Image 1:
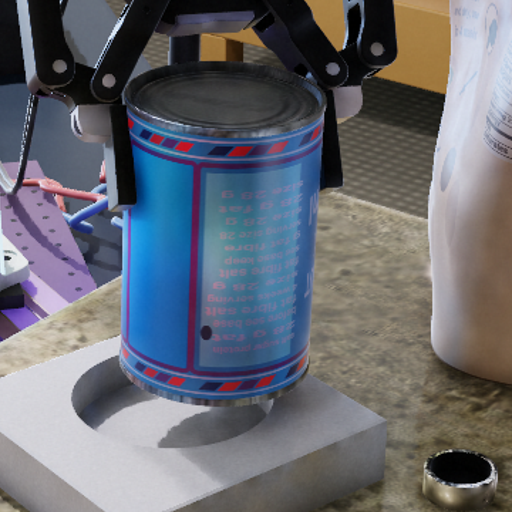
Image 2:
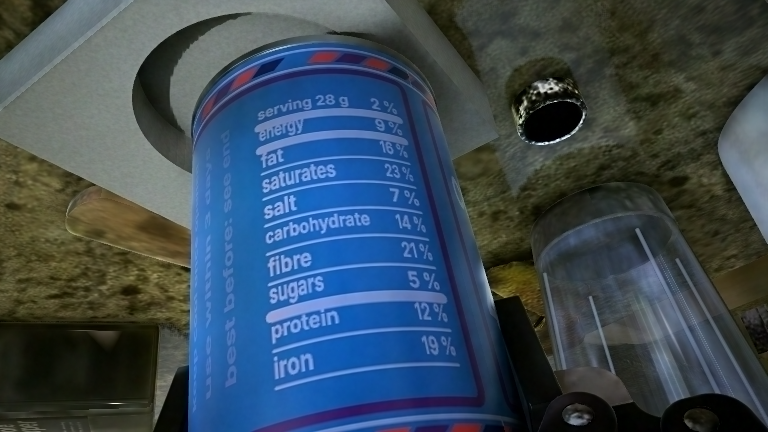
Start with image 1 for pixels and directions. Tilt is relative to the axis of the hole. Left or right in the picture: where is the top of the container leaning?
Right
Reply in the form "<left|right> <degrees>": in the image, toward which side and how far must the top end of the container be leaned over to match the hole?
left 2
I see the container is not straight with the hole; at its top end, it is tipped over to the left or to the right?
It is tipped to the right.
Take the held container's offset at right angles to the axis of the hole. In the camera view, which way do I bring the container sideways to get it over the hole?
To the left
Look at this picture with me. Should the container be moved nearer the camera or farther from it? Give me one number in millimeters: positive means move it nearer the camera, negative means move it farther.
+4.6 mm
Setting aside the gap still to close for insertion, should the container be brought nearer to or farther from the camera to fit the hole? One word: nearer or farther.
nearer
